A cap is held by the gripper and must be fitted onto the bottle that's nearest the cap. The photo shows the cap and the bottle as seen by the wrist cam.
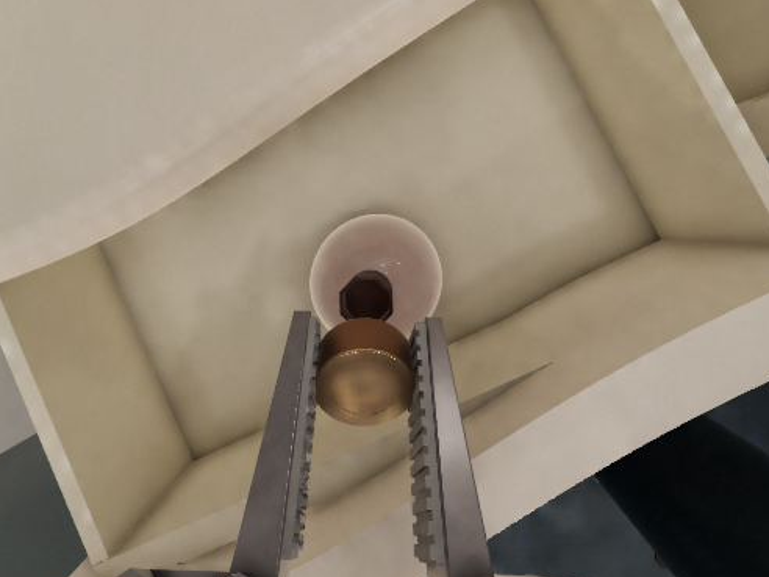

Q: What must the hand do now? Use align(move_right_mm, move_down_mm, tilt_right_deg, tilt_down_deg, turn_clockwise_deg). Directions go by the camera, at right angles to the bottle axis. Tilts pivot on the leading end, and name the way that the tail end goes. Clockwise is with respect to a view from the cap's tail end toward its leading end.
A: align(-2.7, -8.7, -5, -25, 0)

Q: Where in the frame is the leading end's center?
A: (364, 354)

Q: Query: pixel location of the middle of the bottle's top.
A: (365, 302)

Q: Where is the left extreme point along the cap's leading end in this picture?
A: (318, 355)

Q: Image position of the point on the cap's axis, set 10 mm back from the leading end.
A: (364, 379)

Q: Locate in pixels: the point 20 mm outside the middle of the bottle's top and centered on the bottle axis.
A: (361, 313)

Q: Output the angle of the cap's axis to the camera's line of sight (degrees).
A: 42 deg

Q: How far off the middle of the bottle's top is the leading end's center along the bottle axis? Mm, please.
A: Hard to tell when looking along the axis: about 34 to 52 mm. A look from the side would settle it.

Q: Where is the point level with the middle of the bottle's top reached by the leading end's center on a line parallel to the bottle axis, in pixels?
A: (372, 323)

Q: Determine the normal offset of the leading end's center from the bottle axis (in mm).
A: 9.1 mm
